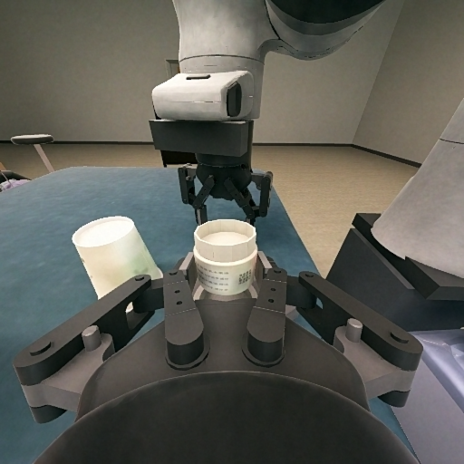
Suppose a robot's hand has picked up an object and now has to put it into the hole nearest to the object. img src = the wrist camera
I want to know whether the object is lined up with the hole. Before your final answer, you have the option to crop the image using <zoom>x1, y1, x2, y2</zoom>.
<zoom>140, 190, 290, 340</zoom>
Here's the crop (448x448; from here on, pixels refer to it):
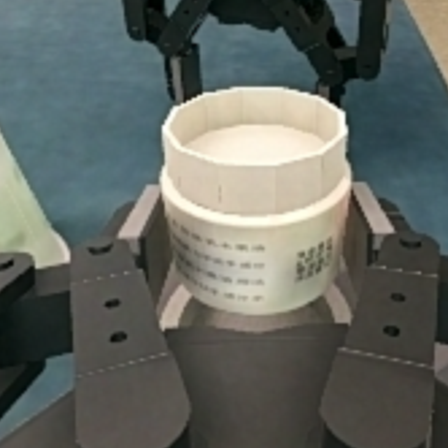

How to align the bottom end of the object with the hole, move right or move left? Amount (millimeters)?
Left, 0.6 mm

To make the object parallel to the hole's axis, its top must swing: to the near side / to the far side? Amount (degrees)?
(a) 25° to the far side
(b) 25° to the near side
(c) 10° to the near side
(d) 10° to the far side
c

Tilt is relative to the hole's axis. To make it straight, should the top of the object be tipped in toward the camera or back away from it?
It should be tipped 10 degrees in toward the camera.
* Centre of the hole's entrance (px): (256, 327)
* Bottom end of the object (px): (258, 255)
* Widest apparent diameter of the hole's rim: 160 px
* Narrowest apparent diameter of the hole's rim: 144 px
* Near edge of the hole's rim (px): (257, 409)
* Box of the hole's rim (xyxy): [176, 264, 336, 409]
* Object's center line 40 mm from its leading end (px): (256, 134)
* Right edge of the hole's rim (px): (335, 325)
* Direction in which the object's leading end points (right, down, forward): [0.00, 0.90, 0.43]
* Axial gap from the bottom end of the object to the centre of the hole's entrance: 36.2 mm
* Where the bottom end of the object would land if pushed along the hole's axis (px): (258, 328)
